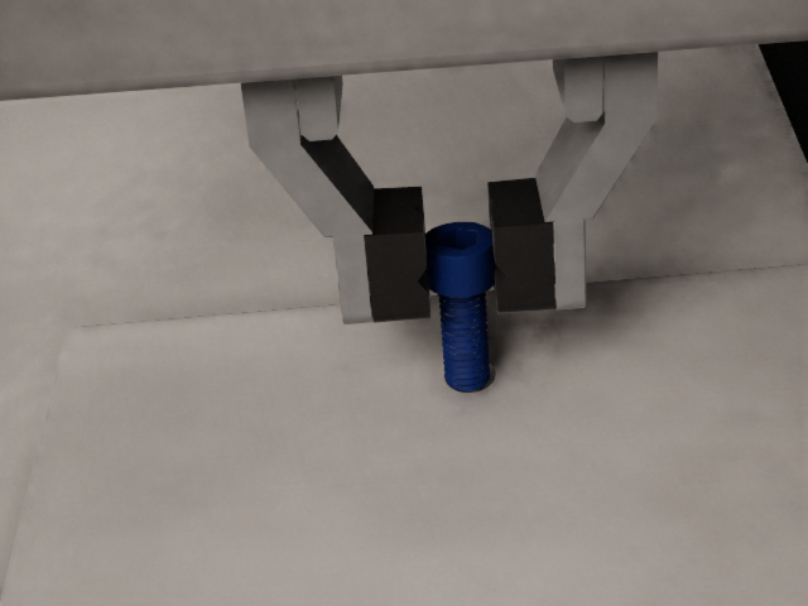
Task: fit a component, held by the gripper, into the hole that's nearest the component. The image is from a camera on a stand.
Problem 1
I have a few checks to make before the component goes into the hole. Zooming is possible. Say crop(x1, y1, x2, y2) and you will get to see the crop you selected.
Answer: crop(350, 230, 580, 460)
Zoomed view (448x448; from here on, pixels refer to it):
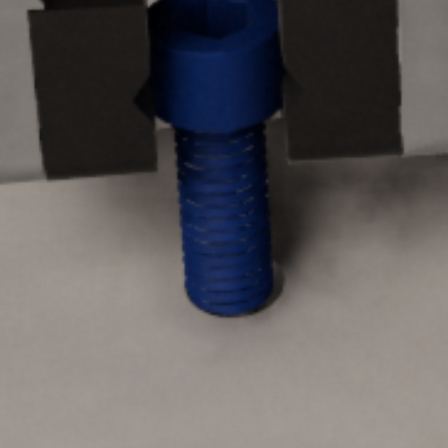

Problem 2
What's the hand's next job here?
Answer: Tilt the component's tail end 9° to the near side, pivoting on its bottom. Shift the component 0.5 mm right and 2.5 mm to the far side. Then push it straight in.

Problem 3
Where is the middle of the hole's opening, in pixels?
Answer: (234, 282)

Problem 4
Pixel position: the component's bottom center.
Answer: (229, 289)

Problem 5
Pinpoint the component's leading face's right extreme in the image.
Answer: (274, 285)

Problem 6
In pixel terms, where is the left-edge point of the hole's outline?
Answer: (185, 286)

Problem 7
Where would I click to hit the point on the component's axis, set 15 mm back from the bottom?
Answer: (220, 146)

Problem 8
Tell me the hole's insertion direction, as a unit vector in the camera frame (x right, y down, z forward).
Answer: [0.10, 0.76, 0.64]

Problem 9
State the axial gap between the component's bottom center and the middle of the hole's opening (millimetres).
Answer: 1.5

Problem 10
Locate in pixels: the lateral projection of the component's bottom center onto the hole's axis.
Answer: (233, 269)

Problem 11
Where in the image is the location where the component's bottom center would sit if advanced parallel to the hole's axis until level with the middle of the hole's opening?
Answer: (230, 301)

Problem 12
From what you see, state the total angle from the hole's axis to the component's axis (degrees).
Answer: 9
